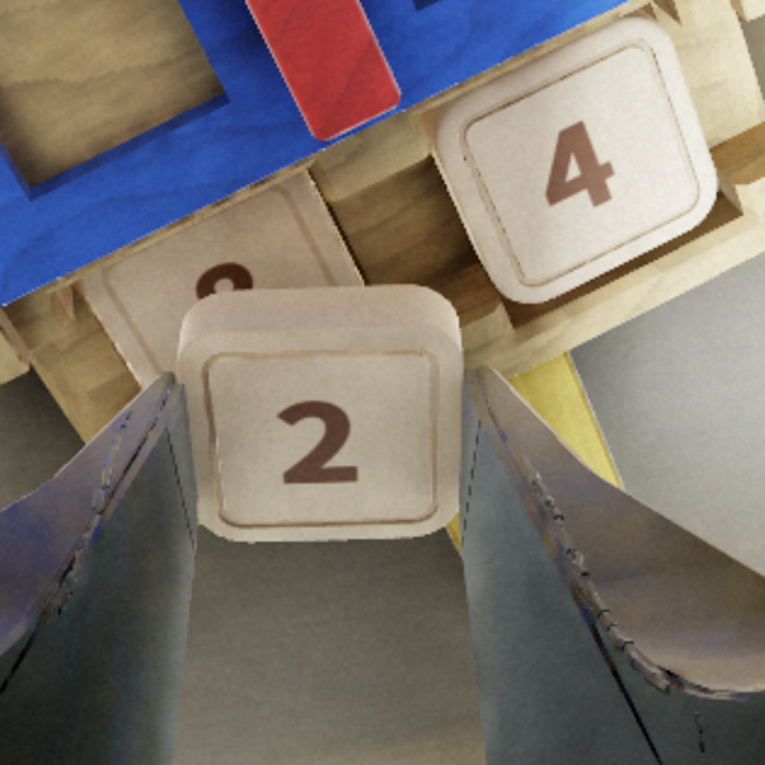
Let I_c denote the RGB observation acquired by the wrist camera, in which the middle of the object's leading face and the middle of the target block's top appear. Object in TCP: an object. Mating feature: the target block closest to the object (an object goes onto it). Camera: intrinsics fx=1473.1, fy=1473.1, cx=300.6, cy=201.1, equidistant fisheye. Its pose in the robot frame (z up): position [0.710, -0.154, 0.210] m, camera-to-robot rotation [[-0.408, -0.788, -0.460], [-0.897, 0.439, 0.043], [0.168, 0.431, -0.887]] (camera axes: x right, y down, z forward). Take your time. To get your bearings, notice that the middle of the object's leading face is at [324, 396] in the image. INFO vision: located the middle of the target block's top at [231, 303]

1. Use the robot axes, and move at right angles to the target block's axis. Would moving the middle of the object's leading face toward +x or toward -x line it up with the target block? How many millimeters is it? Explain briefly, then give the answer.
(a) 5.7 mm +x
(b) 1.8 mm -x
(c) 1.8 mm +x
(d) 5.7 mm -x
Move to the right ≈ -6.7 mm, along [-0.19, -0.98, 0.00]
Move further from the camera ≈ -4.5 mm, along [-0.98, 0.19, 0.00]
x: -6.7 × -0.19 + -4.5 × -0.98 = 5.7 mm
Answer: a

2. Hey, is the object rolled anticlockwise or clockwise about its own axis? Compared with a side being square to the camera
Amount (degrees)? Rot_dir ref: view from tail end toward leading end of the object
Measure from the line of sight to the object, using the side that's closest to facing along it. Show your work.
Across its leading end, its midline runs from [190, 400] to [458, 391]
Square to the camera, that would run from [189, 394] to [458, 397]
So it's rolled about 3° anticlockwise
Answer: 3 degrees anticlockwise

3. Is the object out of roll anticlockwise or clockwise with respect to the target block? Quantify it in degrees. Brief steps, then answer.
Across its leading end, its midline runs from [190, 400] to [458, 391]
Matched to the target block, that would run from [203, 436] to [449, 353]
So it's rolled about 21° clockwise
Answer: 21 degrees clockwise

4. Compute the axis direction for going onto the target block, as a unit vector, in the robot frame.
[0.00, 0.00, -1.00]

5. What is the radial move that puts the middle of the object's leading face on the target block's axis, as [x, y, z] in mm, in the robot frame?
[5.7, 5.7, 0.0]

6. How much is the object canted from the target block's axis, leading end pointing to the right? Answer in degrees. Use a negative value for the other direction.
12

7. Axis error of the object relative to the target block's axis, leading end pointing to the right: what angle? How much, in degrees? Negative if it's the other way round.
12

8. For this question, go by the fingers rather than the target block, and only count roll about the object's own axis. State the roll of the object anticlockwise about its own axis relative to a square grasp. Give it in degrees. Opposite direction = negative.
1

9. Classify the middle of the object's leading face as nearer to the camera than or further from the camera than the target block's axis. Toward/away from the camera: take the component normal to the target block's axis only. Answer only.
further

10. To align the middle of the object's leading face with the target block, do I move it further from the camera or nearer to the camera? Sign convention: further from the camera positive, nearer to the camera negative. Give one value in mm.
-4.5

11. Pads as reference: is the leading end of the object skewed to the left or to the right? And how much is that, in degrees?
0 degrees

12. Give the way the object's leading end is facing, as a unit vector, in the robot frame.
[0.00, -0.21, -0.98]
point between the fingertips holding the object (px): [321, 357]
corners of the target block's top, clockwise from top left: [59, 260], [293, 145], [393, 341], [176, 445]
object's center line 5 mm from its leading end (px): [323, 426]
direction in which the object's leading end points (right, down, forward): [0.02, -0.51, 0.86]
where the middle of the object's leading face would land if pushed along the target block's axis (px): [298, 319]
